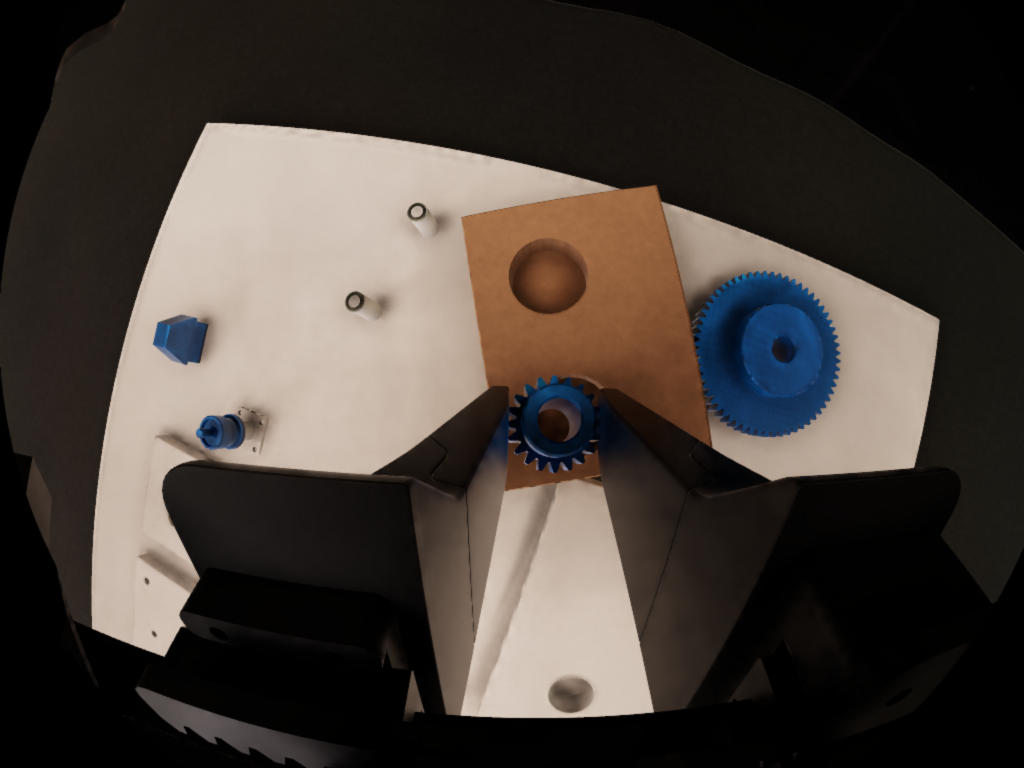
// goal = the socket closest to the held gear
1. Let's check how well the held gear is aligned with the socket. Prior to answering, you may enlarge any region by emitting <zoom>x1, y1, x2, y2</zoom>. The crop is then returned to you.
<zoom>440, 290, 660, 510</zoom>
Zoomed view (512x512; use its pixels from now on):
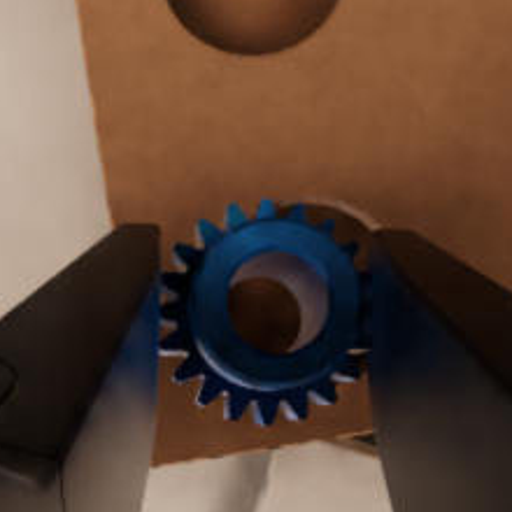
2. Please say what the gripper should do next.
Tilt the held gear's rear end 6° to the left and 6° toward the bottom of the picture, pivoting on its leading end. Shift the held gear 6.1 mm to the right and 2.6 mm toward the top of the picture. Then push it straight in.
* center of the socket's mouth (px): (310, 292)
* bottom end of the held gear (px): (259, 319)
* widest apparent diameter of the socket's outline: 194 px
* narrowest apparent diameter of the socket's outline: 190 px
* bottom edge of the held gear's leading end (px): (259, 423)
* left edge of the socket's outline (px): (213, 293)
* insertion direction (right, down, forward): [0.10, 0.06, 0.99]
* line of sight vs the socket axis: 2°
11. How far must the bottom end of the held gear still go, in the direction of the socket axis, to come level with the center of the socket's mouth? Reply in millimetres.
Can't tell exactly from nearly end-on: about 18 to 33 mm. A side view would settle it.
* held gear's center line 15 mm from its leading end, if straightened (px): (256, 323)
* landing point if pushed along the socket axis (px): (262, 313)
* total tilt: 8°
